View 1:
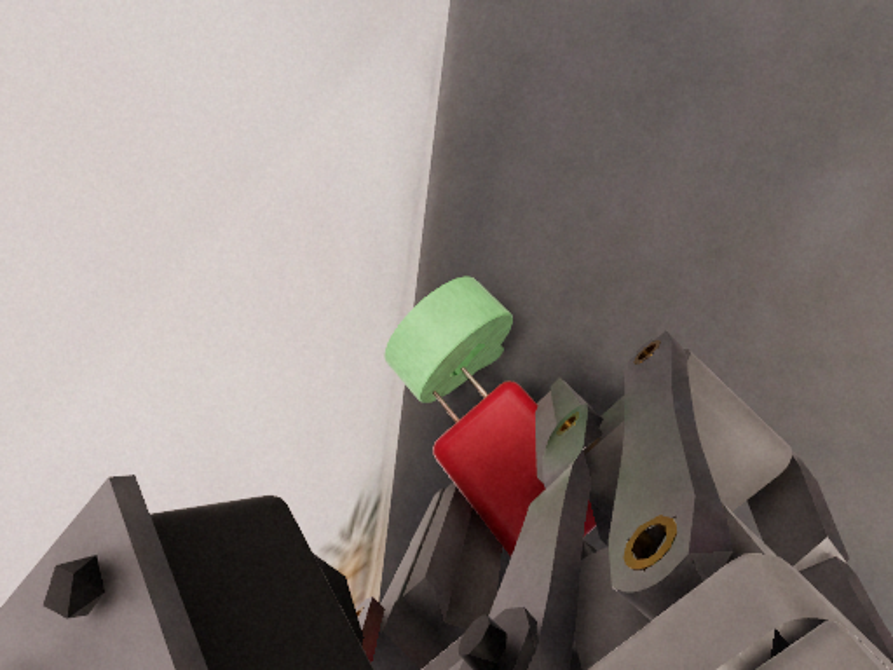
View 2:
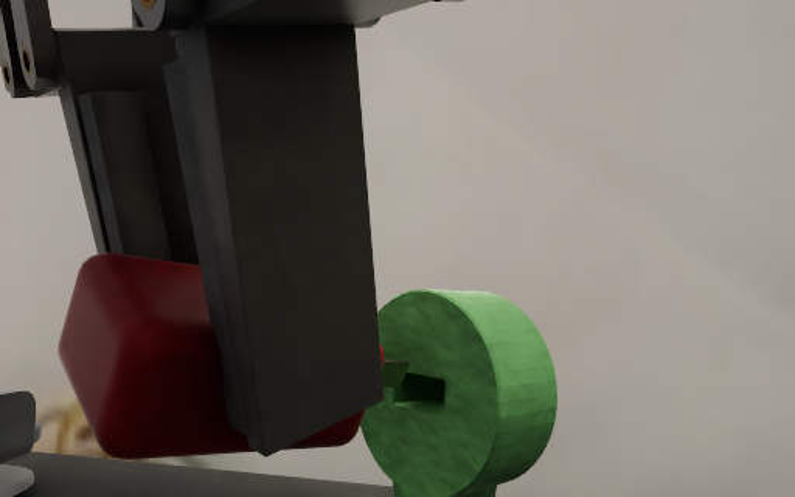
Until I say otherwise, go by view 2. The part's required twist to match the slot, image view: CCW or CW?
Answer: CCW

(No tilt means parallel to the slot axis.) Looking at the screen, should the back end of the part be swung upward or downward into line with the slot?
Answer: downward

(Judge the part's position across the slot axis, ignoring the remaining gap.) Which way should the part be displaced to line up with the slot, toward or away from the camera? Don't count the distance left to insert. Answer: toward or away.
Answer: toward

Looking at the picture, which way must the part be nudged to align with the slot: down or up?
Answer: Down

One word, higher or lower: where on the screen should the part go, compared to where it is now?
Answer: lower

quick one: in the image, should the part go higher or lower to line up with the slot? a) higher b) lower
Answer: b

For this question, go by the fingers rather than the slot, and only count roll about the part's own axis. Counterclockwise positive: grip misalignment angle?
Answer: -17°

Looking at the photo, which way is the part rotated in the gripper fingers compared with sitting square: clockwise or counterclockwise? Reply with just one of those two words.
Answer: clockwise

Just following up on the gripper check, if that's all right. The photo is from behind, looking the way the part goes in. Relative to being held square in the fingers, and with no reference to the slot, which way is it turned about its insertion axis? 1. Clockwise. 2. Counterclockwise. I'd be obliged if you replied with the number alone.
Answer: 1
